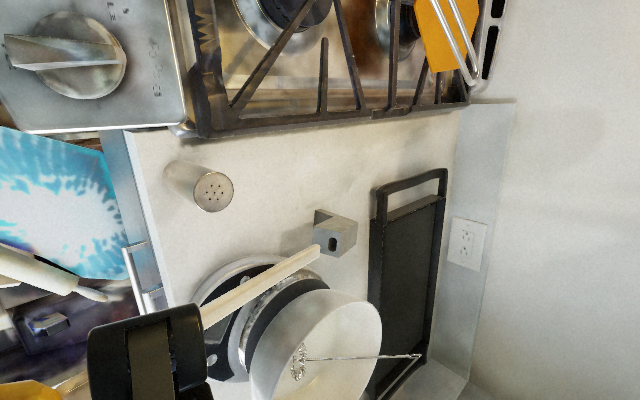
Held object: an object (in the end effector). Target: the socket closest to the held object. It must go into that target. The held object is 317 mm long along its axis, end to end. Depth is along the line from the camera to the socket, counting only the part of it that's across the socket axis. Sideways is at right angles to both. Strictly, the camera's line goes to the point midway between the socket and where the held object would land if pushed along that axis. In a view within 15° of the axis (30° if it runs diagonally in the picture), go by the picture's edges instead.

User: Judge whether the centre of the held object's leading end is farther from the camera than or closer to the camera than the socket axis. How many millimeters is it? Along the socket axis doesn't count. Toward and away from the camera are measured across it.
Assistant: Farther, 6 mm
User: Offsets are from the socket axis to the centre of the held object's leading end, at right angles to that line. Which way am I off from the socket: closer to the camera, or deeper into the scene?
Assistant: Deeper into the scene.
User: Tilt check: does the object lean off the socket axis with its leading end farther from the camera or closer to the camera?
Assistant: Closer
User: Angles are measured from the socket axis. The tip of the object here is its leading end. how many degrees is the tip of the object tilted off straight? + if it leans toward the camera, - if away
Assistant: +7°
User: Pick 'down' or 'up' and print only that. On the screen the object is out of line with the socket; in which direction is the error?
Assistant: up
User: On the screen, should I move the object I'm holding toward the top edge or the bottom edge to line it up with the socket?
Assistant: bottom
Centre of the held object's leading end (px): (318,249)
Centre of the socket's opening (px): (332,244)
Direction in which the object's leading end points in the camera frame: [0.56, -0.18, 0.81]
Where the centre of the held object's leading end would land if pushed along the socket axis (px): (326,244)
